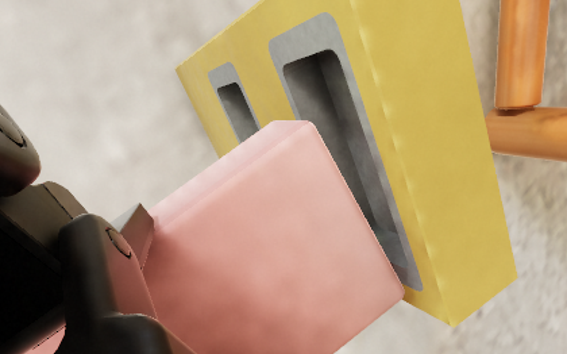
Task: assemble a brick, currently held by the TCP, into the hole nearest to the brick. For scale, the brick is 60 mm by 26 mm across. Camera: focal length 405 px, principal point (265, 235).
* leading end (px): (344, 206)
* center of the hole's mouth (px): (344, 167)
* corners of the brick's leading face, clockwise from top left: (277, 117), (313, 116), (410, 295), (364, 266)
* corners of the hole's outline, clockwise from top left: (279, 65), (335, 46), (410, 271), (350, 245)
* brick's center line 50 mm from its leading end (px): (203, 312)
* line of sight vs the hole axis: 62.6 degrees
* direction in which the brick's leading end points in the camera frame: [0.80, -0.60, 0.10]
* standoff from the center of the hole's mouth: 6.0 mm
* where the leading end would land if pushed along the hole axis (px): (360, 196)

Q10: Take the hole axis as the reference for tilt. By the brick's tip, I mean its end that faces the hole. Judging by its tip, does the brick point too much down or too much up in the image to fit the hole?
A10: up

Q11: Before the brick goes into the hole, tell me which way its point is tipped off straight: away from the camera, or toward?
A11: Toward
